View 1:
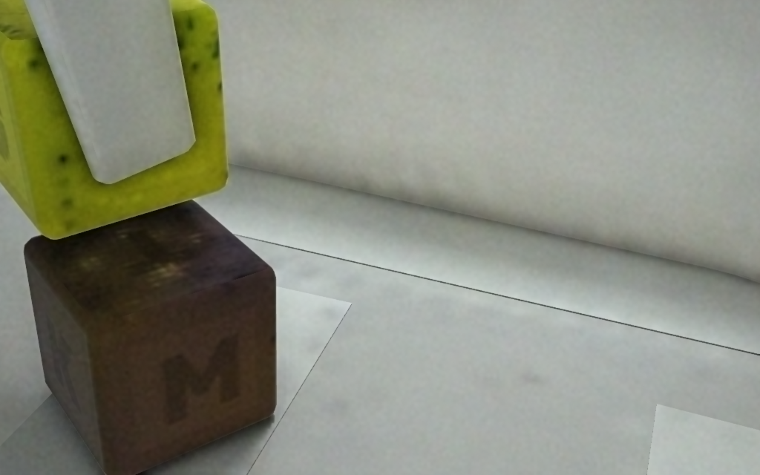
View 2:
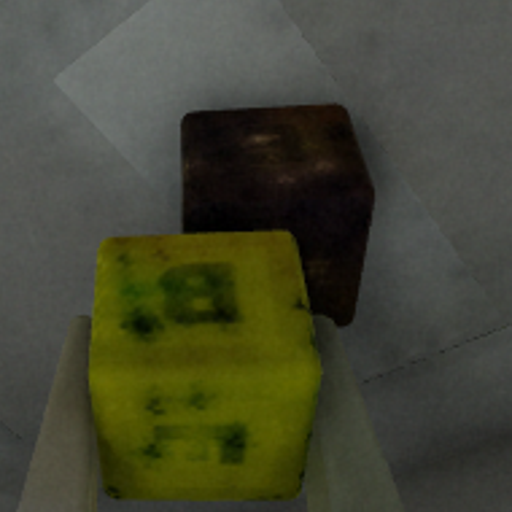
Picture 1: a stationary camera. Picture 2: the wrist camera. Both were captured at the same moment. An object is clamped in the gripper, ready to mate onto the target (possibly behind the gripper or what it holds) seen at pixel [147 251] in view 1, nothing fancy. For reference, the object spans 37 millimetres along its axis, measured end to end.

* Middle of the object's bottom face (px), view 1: (106, 180)
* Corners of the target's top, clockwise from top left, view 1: (21, 235), (189, 192), (276, 266), (92, 326)
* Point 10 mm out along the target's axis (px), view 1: (143, 204)
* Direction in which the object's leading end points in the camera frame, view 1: [-0.03, 0.85, 0.52]
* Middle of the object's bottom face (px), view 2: (194, 298)
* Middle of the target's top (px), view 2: (274, 270)
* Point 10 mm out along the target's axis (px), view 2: (279, 302)
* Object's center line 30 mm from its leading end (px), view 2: (200, 416)
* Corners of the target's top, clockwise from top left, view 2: (187, 201), (376, 194), (352, 331), (187, 334)
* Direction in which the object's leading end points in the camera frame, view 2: [0.08, -0.71, 0.70]
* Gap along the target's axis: 8.0 mm
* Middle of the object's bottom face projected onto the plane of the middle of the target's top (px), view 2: (193, 273)
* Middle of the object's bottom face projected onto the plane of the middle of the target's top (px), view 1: (110, 215)
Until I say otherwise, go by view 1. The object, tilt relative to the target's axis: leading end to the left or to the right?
Right
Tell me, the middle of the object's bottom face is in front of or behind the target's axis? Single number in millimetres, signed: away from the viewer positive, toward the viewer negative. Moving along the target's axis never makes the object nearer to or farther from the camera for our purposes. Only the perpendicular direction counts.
15.2
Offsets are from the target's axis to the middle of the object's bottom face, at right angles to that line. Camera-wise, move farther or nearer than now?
Nearer
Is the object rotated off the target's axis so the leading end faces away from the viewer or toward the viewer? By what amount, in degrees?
Away, 1°
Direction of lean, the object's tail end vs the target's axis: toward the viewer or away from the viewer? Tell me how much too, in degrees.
Toward, 1°
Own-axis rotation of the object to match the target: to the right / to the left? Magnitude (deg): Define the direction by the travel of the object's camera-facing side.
0°
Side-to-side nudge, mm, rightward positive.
6.1 mm
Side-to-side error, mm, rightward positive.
-6.1 mm
